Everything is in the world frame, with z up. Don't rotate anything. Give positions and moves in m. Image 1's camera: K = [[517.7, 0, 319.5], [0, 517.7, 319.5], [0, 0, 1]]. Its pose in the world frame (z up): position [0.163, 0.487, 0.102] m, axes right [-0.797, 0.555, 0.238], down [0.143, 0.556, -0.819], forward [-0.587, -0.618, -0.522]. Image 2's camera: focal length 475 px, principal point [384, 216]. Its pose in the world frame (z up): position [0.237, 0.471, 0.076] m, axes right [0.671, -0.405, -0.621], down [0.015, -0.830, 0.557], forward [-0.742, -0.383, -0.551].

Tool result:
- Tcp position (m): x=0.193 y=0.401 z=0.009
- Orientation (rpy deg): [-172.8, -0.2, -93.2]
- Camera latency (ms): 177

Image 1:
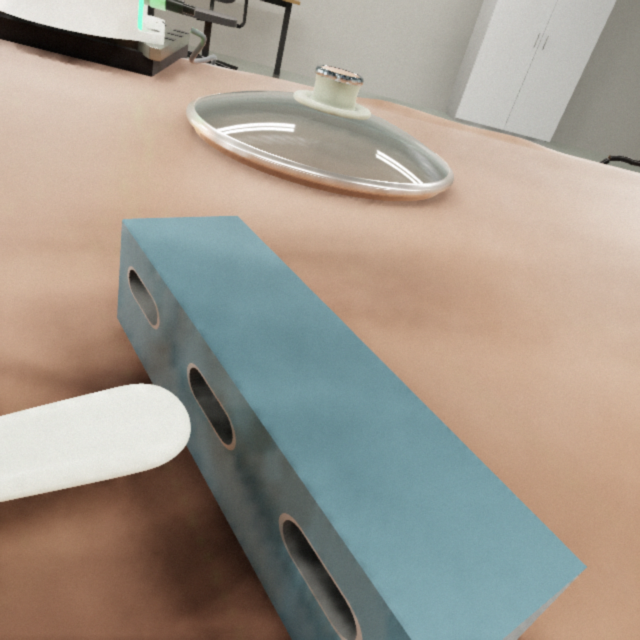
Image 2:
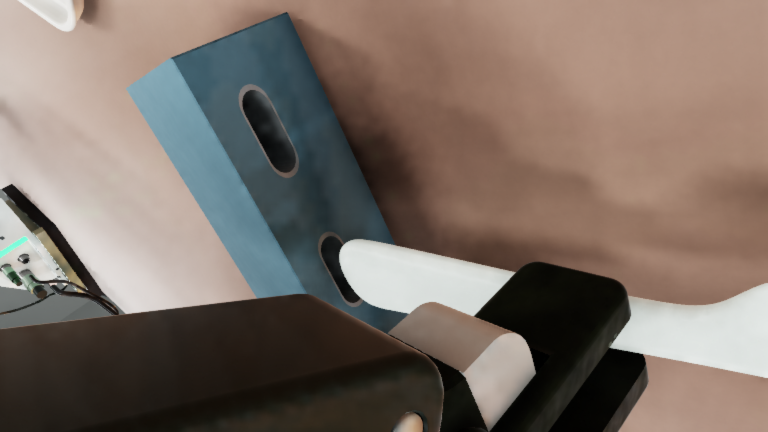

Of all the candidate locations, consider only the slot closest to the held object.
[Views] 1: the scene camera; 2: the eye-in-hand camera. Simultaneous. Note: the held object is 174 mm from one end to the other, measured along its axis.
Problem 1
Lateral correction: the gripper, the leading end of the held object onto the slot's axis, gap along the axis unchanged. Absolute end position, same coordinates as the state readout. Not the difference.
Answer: x=0.193 y=0.397 z=0.006
